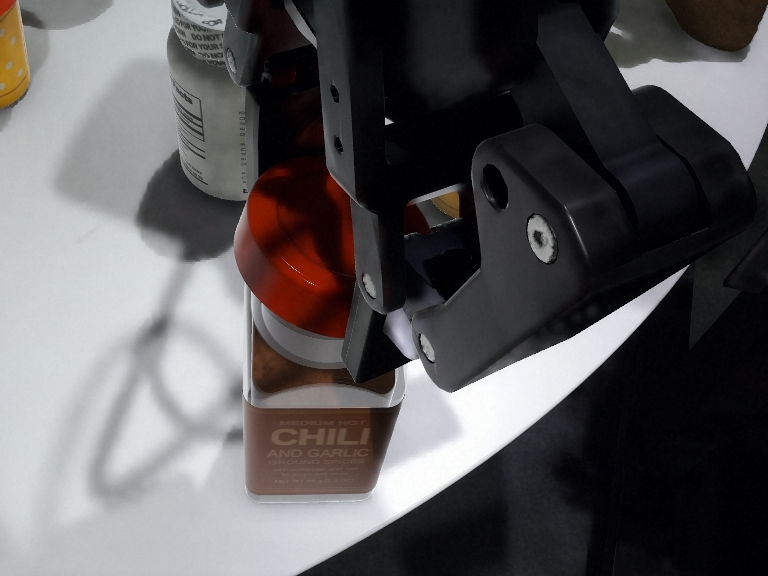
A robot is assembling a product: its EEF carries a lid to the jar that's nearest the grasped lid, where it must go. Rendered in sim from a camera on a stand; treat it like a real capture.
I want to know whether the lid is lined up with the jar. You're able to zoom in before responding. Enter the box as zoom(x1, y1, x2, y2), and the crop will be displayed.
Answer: zoom(200, 130, 470, 400)
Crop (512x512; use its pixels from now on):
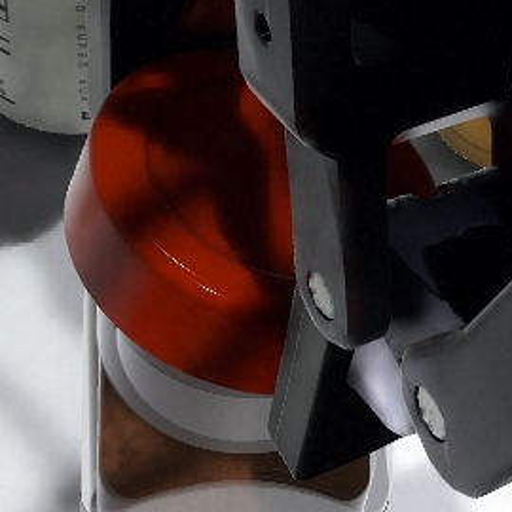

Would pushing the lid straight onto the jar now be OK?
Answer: No. Tilt the lid's tail end 13 degrees left and 9 degrees to the near side, pivoting on its leading end. Move the lid 1.2 mm right and 1.8 mm to the far side. Then guide it straight on.
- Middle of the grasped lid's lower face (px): [241, 249]
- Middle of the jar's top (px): [248, 266]
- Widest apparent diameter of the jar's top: 303 px
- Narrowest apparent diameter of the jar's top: 249 px
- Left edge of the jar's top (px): [96, 247]
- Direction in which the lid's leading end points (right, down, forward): [-0.35, 0.61, 0.71]
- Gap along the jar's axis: 6.1 mm
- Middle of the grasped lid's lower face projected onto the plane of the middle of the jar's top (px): [237, 277]
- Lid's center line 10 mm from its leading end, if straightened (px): [246, 202]
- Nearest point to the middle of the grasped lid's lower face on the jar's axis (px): [252, 239]
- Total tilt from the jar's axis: 16 degrees
